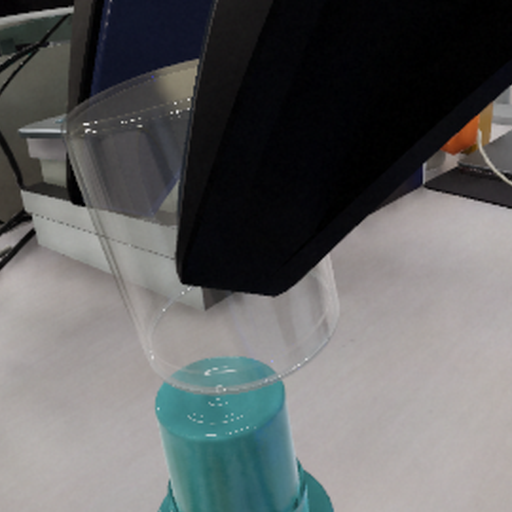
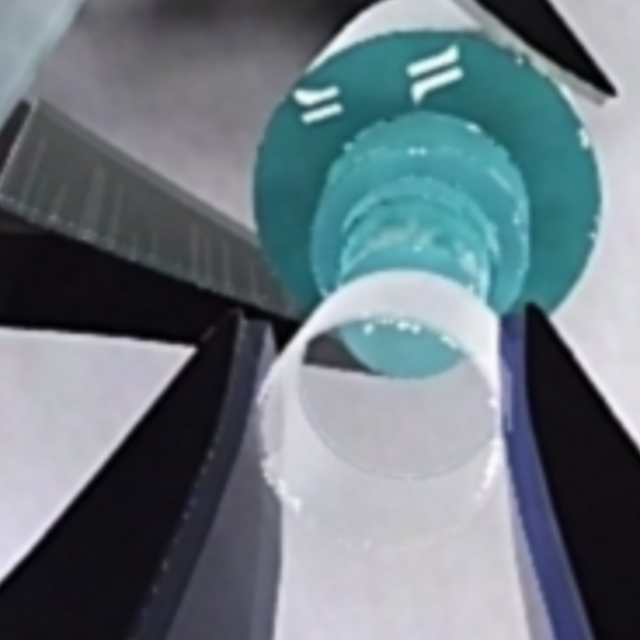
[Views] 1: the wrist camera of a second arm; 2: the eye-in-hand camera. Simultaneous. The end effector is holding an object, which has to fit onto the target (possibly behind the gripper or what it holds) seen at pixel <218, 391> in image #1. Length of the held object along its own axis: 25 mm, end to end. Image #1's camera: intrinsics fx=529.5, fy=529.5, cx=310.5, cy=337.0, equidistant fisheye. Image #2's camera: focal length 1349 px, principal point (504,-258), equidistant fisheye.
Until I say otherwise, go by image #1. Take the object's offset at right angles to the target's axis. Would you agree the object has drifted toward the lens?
No

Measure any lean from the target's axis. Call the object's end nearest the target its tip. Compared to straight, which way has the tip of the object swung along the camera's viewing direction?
Away from the camera

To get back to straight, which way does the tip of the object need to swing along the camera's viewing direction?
Toward the camera

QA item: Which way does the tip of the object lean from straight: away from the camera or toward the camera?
The tip leans 6° away from the camera.

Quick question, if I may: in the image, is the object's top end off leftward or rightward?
It is off 9° leftward.

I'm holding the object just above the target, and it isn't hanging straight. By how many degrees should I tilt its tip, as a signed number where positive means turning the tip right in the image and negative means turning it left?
-9°

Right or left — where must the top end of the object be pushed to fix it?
It must be pushed to the right.

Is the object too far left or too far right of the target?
right

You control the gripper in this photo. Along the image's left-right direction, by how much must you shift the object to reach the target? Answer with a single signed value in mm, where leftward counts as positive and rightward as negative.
+3 mm

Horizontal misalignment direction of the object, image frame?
right
